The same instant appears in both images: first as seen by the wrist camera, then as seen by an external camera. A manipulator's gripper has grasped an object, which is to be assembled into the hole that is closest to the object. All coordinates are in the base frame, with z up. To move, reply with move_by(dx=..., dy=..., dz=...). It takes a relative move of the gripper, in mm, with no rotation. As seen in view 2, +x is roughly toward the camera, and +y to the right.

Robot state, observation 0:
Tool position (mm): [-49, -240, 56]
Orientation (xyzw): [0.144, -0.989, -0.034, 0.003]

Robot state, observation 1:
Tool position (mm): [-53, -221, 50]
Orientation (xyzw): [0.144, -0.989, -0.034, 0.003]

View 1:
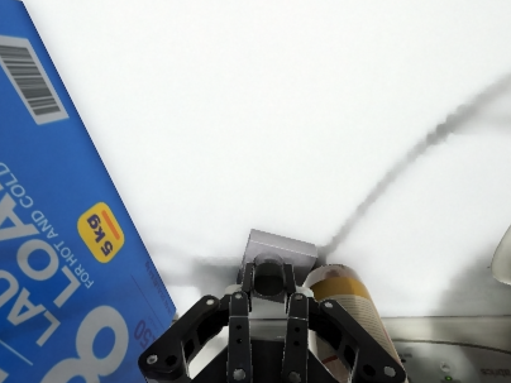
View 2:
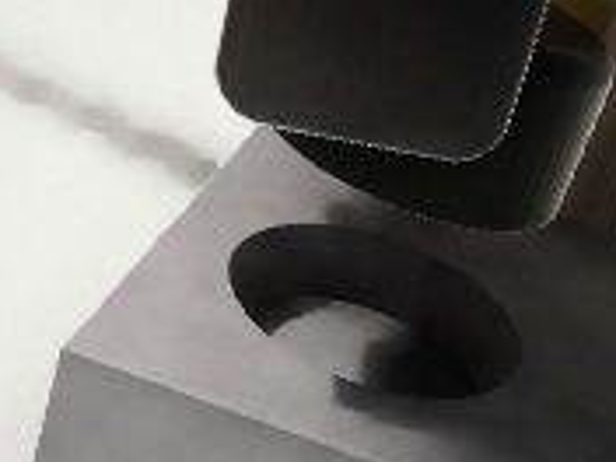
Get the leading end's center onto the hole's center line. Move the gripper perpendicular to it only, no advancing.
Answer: move_by(dx=0, dy=2, dz=0)
